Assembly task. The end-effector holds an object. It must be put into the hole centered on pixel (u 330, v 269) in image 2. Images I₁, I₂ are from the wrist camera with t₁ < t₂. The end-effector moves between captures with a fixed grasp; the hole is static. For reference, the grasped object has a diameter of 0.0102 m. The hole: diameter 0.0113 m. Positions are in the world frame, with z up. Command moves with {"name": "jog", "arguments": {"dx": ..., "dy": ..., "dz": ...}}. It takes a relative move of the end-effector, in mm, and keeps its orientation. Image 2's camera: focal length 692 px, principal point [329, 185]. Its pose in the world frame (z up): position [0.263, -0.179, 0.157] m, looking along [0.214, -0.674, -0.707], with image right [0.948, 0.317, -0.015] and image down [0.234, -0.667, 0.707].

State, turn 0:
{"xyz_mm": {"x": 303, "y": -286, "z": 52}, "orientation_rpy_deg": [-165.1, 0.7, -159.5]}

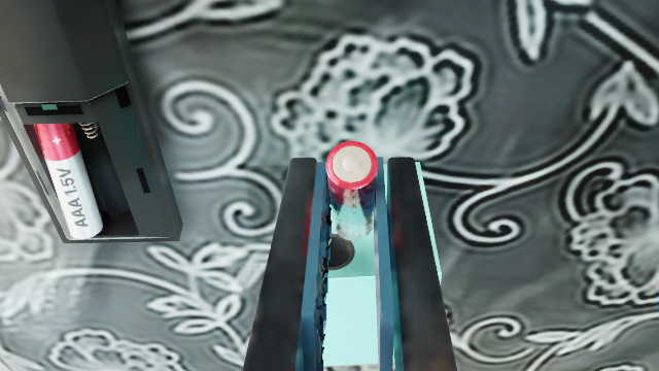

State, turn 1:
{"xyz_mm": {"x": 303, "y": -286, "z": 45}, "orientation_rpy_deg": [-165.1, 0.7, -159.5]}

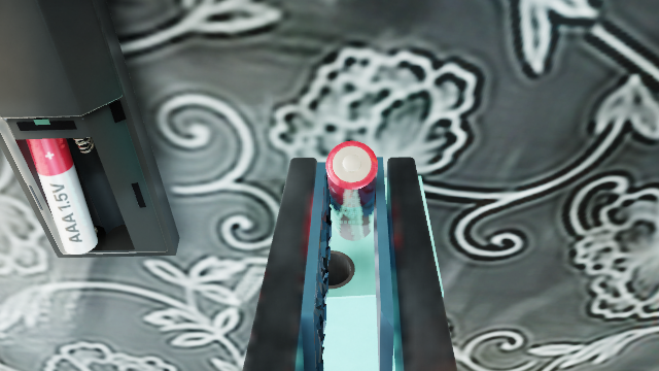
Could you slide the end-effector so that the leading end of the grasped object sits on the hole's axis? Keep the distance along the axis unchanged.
{"name": "jog", "arguments": {"dx": -6, "dy": -2, "dz": -1}}
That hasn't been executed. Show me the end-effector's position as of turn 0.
{"x": 303, "y": -286, "z": 52}
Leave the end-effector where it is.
{"name": "jog", "arguments": {"dx": 0, "dy": 0, "dz": 0}}
